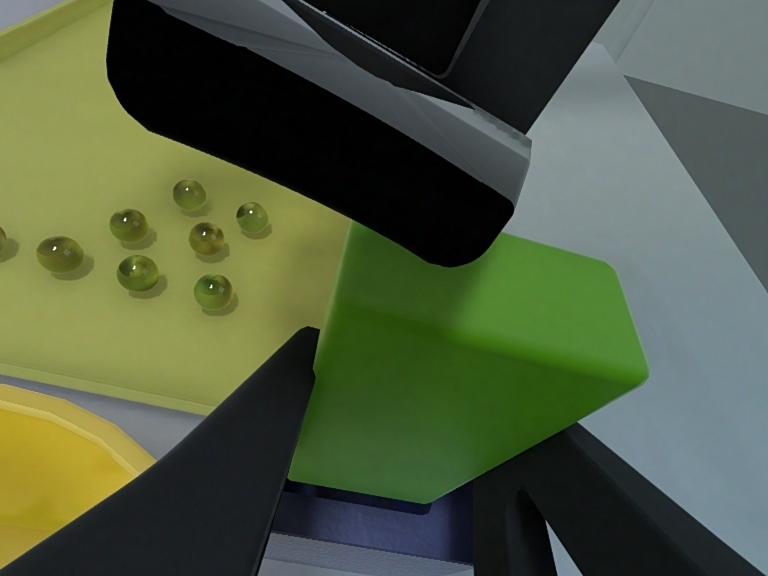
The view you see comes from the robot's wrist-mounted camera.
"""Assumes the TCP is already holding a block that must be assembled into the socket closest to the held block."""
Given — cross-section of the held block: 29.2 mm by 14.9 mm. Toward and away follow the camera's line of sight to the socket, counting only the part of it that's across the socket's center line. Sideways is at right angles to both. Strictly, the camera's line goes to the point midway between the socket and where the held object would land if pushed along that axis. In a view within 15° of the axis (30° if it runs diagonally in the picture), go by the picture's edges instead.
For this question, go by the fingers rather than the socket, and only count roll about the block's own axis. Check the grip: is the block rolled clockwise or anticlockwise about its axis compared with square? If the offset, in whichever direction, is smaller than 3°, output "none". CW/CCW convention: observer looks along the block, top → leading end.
none
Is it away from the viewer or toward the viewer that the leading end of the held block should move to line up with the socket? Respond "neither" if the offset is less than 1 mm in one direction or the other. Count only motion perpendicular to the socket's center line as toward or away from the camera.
neither
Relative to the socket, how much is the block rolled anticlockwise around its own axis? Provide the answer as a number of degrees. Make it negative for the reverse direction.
+0.7
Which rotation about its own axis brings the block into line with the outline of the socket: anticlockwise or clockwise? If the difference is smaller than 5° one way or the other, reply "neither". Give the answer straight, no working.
neither
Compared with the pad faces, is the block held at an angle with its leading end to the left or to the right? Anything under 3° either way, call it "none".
none
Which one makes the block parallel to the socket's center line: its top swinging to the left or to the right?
left
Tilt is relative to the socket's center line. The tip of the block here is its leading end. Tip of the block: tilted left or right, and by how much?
Left by 3.1°
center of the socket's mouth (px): (360, 459)
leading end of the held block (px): (362, 454)
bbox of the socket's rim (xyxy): [274, 406, 433, 517]
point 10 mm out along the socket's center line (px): (369, 443)
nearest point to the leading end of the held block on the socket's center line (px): (363, 454)
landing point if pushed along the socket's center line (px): (359, 459)
